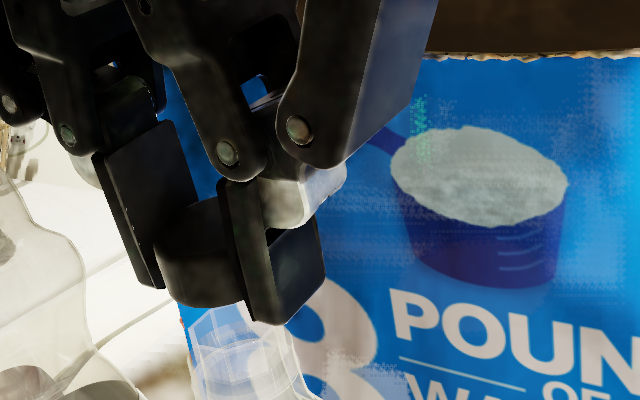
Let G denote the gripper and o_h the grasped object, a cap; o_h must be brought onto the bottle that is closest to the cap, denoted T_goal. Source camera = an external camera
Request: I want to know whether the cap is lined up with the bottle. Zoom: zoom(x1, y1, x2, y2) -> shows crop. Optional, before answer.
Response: zoom(130, 150, 380, 400)
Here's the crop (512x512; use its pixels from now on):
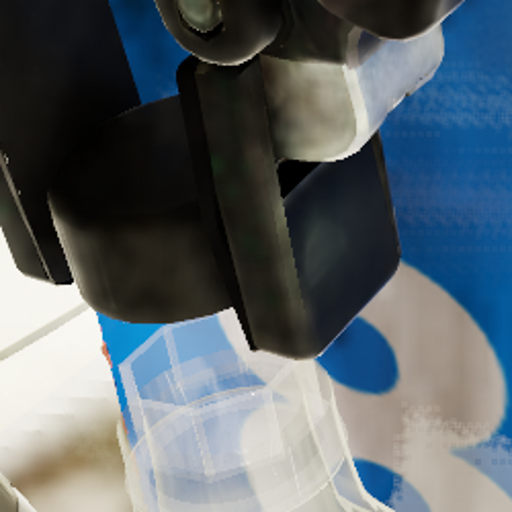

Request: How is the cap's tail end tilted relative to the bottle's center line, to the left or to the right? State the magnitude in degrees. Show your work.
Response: Bottom at (200, 244)
10 mm back along its center line: (176, 173)
If it were straight, that would be at (183, 168)
The difference has a component of 7.8 px to the left
At about 8.81 px/mm, that's 7.8 / 8.81 = 0.9 mm
Its tail end leans asin(0.9 / 10) = 5° that way, so its bottom points to the right
Final answer: Left, 5 degrees

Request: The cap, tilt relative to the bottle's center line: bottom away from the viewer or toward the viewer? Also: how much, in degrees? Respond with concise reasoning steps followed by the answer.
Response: Bottom at (200, 244)
10 mm back along its center line: (176, 173)
If it were straight, that would be at (183, 168)
The difference has a component of 3.3 px toward the viewer
At about 3.51 px/mm, that's 3.3 / 3.51 = 0.9 mm
Its tail end leans asin(0.9 / 10) = 5° that way, so its bottom points away from the viewer
Final answer: Away, 5 degrees

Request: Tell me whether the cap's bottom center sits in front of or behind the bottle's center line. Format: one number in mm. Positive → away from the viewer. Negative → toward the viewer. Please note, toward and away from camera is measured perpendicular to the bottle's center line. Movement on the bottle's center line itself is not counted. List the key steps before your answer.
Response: Bottom at (200, 244), bottle at (213, 356)
Gap along the axis ≈ 17.4 mm
Pushed straight on, it lands at (228, 368)
Its miss has a component of 15.5 px toward the viewer
Scale that way ≈ 4.25 px/mm
Offset = 15.5 / 4.25 = 3.6 mm
Final answer: -3.6

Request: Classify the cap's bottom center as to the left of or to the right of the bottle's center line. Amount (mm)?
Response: Right, 1.5 mm
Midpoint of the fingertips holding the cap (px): (208, 281)
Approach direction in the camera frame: [0.15, 0.91, 0.39]
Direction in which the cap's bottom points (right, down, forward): [0.21, 0.85, 0.48]
